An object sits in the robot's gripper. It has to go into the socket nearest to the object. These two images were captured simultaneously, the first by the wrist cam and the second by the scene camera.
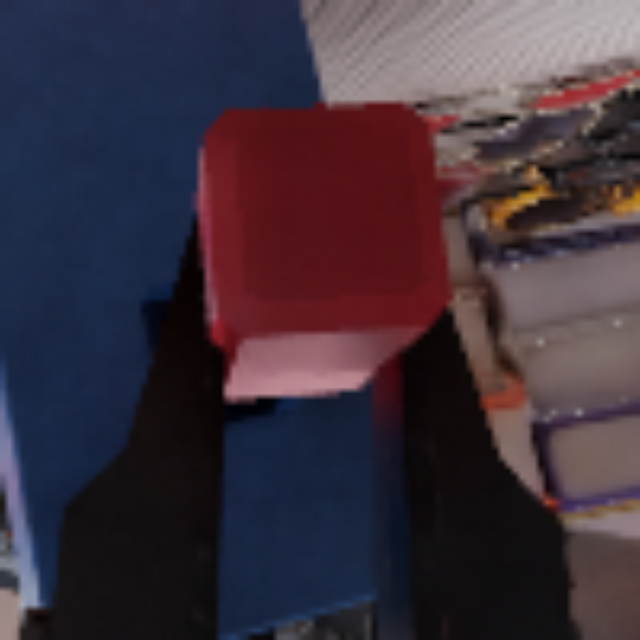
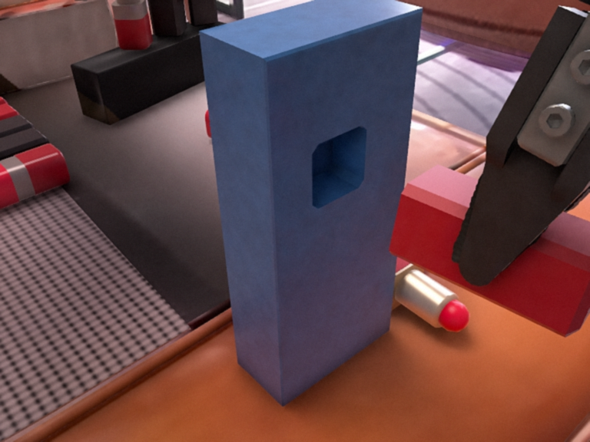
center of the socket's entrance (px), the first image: (223, 347)
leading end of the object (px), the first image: (281, 310)
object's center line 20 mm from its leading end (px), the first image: (297, 275)
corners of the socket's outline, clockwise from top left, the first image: (136, 288), (276, 263), (309, 404), (167, 436)
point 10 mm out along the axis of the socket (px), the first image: (240, 335)
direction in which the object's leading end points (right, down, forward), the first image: [-0.10, 0.30, 0.95]
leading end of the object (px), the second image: (414, 209)
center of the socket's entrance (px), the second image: (339, 167)
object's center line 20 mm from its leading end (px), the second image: (487, 240)
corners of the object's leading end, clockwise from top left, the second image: (403, 185), (441, 162), (424, 229), (387, 257)
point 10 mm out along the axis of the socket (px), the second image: (364, 181)
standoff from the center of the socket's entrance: 28 mm
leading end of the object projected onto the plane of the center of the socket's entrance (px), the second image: (338, 167)
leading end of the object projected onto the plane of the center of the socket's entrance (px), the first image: (226, 347)
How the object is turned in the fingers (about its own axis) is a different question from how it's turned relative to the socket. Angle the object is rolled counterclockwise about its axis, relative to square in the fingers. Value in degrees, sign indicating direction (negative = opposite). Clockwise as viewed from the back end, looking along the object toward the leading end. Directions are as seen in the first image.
7
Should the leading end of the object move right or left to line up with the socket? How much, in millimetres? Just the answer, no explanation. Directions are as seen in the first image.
0 mm
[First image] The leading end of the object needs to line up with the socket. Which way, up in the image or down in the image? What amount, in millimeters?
0 mm
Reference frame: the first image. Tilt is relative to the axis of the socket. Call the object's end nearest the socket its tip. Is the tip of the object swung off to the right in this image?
Yes.
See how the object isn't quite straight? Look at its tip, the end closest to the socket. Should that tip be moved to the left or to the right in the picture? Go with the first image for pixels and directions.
Left
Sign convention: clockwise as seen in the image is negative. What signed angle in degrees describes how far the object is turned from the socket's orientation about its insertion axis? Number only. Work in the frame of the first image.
-9
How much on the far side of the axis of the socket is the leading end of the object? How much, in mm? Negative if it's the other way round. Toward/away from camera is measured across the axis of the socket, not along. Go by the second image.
0
